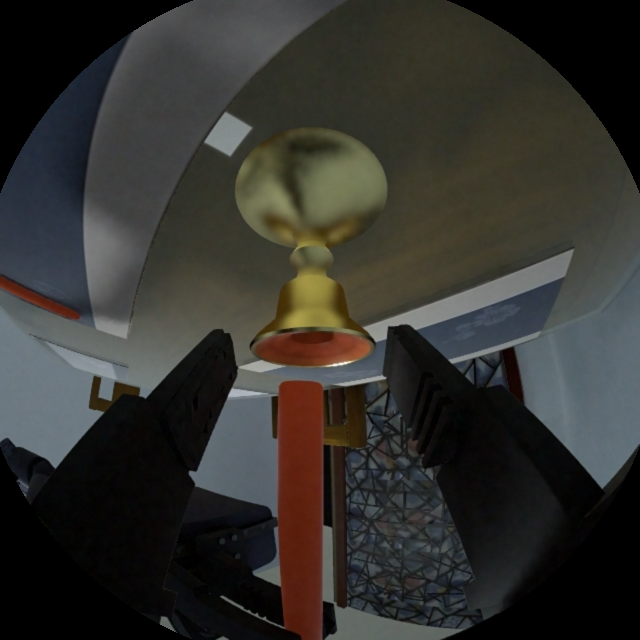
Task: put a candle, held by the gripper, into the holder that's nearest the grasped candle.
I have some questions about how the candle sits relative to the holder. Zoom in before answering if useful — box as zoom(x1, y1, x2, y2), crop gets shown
zoom(160, 290, 450, 580)
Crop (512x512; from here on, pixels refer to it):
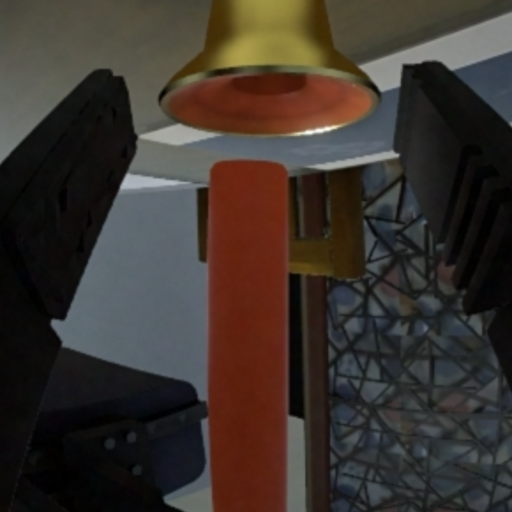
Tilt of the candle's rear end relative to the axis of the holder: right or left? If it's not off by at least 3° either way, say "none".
none
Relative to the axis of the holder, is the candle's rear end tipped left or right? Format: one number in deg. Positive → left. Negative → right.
2
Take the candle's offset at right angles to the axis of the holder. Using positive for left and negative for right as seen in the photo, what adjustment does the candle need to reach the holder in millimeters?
-3 mm
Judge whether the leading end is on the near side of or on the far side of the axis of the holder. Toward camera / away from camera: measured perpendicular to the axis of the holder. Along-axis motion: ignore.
Near side
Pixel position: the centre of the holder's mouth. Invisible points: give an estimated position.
[270, 112]
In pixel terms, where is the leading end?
[249, 165]
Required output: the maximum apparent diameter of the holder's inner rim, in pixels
196
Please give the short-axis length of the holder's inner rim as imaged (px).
57
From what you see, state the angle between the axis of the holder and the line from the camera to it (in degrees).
74
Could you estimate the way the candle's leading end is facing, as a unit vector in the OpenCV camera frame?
[0.00, -0.91, 0.42]
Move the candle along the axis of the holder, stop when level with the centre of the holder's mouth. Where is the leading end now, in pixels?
[248, 109]
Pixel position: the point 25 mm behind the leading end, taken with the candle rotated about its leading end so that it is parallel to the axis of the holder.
[252, 332]
